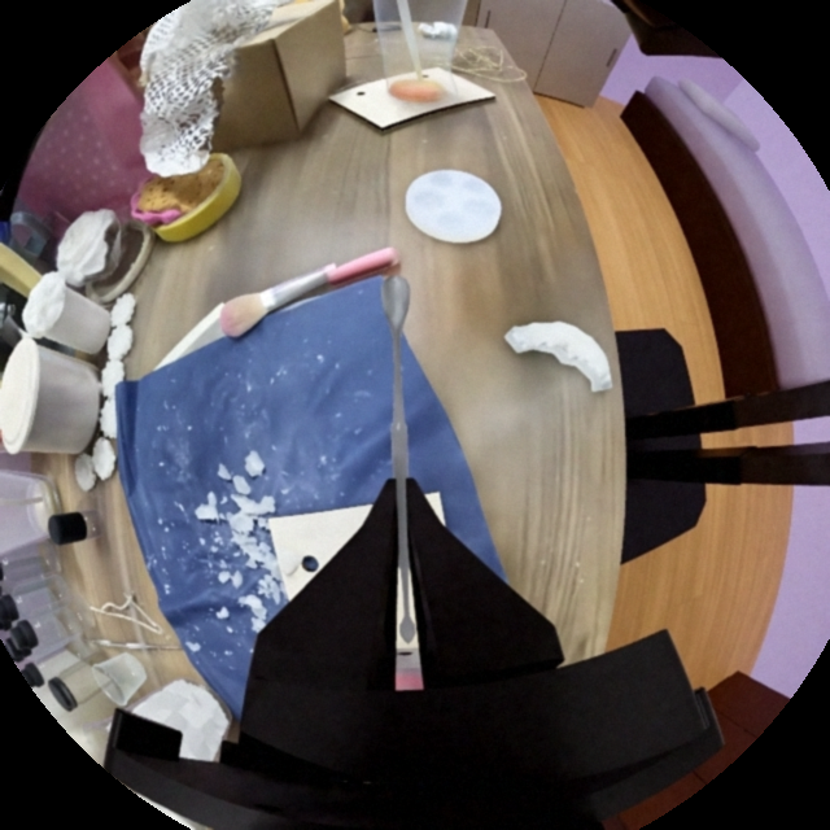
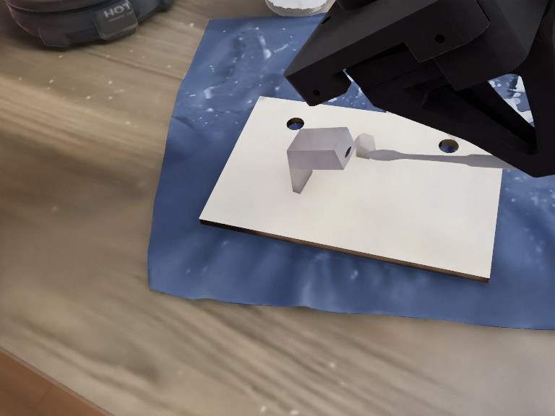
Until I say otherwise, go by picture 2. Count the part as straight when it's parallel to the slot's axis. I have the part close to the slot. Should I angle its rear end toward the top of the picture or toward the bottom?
Top

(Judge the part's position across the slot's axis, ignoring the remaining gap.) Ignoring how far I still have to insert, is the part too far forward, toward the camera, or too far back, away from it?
It's too far forward.

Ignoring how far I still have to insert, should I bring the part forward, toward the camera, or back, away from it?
I should bring it back.

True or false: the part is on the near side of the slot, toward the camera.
True

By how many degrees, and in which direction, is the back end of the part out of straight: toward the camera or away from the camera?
2°, away from the camera

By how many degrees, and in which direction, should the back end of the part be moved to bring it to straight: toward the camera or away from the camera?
2°, toward the camera

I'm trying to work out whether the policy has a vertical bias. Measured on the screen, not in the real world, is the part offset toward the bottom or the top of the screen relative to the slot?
Bottom

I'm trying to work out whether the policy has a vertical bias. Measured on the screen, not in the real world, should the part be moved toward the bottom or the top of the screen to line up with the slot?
Top

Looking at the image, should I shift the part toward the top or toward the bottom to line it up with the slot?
Shift it toward the top of the image.
